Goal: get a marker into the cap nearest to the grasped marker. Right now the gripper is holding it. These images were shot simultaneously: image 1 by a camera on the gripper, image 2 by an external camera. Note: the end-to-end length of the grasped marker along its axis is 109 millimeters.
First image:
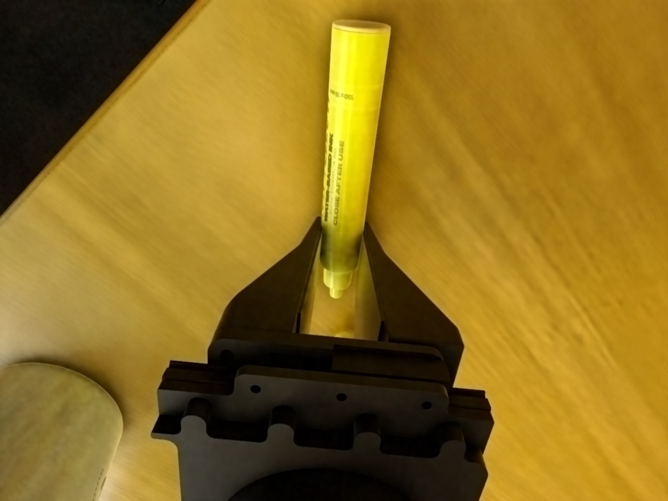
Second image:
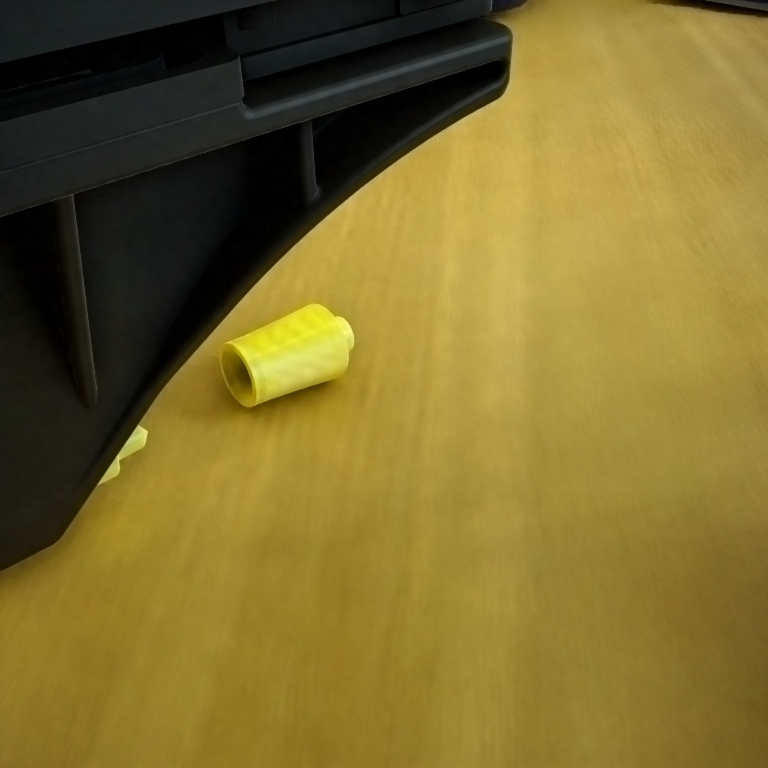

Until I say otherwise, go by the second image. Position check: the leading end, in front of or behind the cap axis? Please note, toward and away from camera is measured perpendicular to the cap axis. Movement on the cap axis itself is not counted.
In front
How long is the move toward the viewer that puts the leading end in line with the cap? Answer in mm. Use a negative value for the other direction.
-7.1
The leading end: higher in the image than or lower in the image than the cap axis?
Lower
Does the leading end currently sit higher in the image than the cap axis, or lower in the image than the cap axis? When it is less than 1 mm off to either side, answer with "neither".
Lower
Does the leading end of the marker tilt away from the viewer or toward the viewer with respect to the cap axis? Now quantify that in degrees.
Away, 1 degree
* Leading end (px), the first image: [335, 298]
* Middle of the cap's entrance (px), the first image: [347, 340]
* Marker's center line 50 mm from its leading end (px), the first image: [345, 195]
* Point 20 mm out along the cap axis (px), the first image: [352, 307]
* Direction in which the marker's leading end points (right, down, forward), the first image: [-0.07, 0.84, 0.54]
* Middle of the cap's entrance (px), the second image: [237, 375]
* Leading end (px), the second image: [147, 431]
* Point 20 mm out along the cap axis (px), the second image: [156, 408]
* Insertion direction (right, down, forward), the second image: [0.77, -0.35, 0.54]
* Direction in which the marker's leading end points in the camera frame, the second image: [0.76, -0.35, 0.56]
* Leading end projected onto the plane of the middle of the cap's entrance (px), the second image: [255, 386]
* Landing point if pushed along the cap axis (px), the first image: [330, 341]
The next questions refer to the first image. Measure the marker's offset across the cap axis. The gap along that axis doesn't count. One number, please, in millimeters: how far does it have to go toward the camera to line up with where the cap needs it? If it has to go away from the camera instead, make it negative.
-2.2 mm
